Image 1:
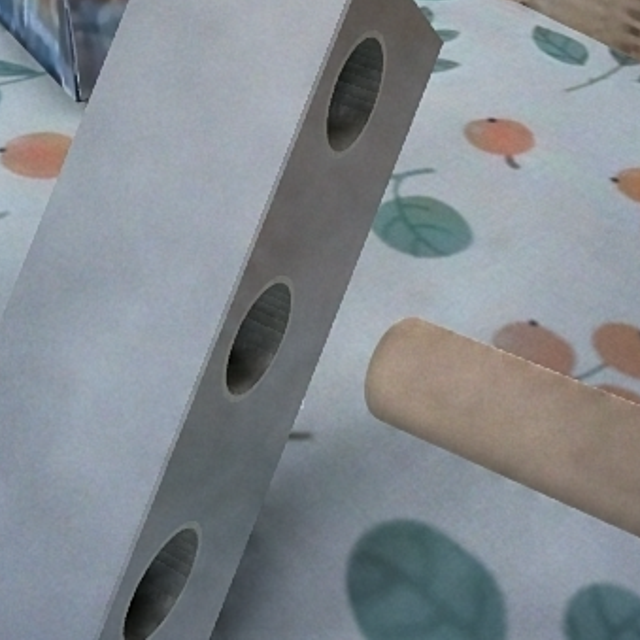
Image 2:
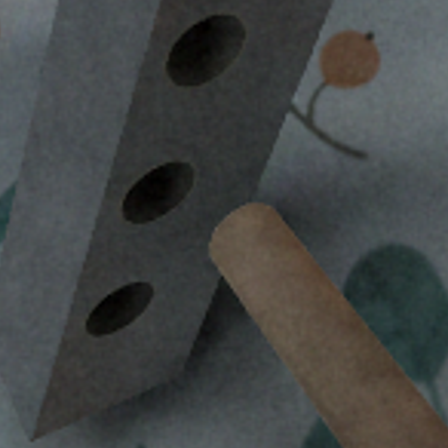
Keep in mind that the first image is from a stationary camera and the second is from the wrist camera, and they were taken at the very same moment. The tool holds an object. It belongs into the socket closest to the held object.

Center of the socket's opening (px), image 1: (259, 339)
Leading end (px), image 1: (374, 358)
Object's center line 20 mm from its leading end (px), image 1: (500, 411)
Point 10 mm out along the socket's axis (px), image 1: (319, 366)
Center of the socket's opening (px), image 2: (159, 192)
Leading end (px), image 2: (233, 221)
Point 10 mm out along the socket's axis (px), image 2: (182, 227)
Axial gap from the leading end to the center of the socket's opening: 14.7 mm
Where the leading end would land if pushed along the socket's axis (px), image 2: (197, 172)
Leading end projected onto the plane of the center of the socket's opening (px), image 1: (290, 320)

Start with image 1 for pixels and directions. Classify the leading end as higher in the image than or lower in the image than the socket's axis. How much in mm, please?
4.4 mm higher

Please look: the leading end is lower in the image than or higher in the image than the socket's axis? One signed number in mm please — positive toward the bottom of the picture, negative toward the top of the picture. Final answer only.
-4.4

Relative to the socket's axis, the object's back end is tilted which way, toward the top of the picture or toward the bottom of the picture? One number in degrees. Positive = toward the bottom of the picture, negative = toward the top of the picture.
-1

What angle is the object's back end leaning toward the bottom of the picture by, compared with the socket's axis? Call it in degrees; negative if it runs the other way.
-1

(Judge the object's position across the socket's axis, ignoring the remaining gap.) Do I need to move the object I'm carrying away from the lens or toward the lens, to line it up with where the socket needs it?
I need to move it toward the lens.

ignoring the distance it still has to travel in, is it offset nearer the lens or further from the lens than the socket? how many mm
further from the lens, 8.5 mm

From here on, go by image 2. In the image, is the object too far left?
No

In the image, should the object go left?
Yes

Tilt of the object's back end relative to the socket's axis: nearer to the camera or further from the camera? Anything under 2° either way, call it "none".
none
